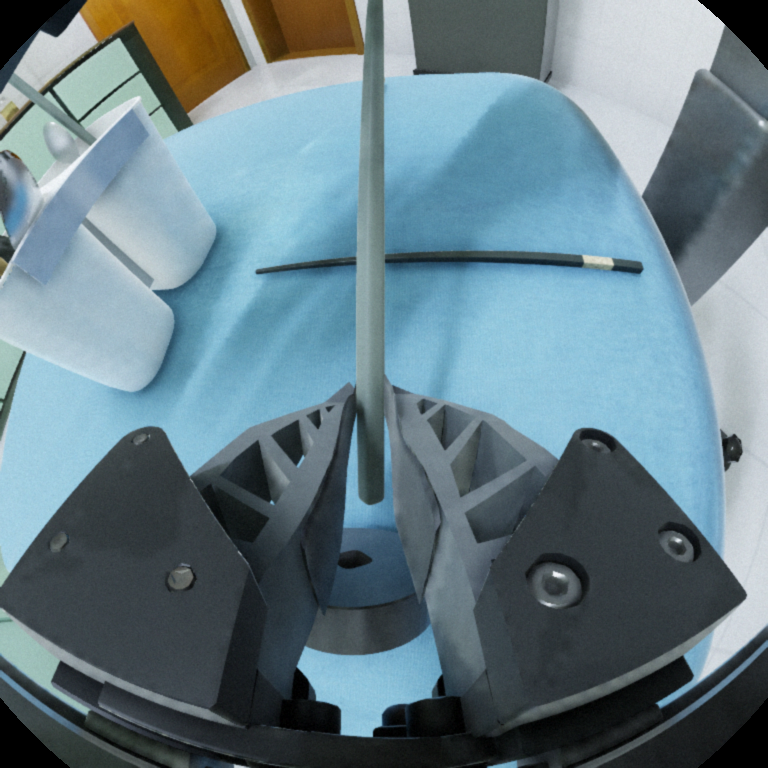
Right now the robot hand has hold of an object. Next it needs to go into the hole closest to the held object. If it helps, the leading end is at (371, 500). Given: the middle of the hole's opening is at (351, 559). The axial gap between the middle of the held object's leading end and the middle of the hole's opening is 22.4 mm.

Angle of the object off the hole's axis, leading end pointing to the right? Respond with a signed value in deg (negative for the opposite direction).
+1
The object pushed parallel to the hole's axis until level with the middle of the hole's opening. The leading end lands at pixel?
(371, 563)
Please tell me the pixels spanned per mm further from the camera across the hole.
1.3
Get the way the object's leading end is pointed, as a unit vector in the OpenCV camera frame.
[0.00, 0.98, 0.19]
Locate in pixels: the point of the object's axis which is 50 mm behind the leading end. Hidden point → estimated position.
(370, 334)
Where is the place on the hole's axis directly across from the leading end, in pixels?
(350, 497)
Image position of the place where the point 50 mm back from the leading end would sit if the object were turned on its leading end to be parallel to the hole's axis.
(372, 337)
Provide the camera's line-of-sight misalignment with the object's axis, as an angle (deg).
60°
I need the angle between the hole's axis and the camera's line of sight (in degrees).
62°
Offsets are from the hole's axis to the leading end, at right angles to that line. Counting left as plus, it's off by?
-7 mm
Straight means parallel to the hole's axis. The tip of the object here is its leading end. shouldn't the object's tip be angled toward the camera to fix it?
yes
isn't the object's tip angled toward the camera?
no
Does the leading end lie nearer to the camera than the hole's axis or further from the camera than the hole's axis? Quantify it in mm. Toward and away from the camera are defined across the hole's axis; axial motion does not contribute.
nearer, 3 mm
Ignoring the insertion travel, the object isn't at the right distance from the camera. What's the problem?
It's too close to the camera.
